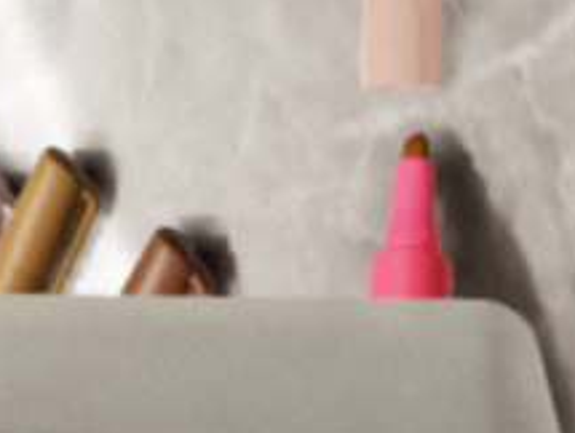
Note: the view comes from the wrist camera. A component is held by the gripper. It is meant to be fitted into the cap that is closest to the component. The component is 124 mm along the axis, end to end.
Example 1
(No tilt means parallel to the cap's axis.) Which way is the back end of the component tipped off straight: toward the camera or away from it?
The back end is tipped toward the camera.

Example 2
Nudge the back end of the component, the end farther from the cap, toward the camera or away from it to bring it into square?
Away from it

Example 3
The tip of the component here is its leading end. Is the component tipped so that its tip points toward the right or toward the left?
Its tip points toward the right.

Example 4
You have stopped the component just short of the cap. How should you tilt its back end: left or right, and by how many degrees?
Right, 2°

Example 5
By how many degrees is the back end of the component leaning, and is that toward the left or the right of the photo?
2°, toward the left.

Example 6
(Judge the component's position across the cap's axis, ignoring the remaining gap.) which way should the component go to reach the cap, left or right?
left

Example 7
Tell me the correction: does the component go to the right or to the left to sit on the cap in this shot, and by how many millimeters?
To the left, 4 millimeters

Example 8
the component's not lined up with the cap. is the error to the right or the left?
to the right
